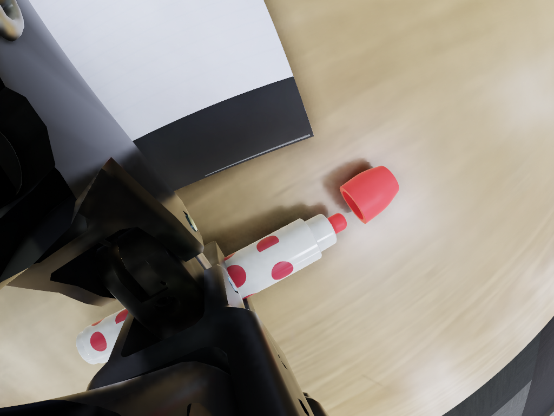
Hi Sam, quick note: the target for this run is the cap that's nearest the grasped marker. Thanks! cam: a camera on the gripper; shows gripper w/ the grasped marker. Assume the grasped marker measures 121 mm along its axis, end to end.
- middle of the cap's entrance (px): x=352, y=205
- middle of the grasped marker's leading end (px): x=344, y=219
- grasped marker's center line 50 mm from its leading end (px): x=227, y=282
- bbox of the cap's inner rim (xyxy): [342, 191, 363, 219]
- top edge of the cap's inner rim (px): x=342, y=191
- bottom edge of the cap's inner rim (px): x=362, y=219
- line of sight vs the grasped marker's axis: 72°
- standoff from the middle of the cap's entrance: 5.9 mm
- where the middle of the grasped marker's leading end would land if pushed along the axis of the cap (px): x=356, y=210
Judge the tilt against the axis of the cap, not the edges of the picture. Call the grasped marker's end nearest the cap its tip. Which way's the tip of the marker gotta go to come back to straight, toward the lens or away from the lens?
Toward
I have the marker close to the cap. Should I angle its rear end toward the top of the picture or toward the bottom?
Bottom
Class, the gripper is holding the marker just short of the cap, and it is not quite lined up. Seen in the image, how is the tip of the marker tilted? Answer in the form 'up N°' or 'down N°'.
down 6°
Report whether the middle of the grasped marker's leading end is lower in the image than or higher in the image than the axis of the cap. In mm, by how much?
lower, 2.3 mm
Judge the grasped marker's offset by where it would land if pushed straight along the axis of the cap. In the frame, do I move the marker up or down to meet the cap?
up
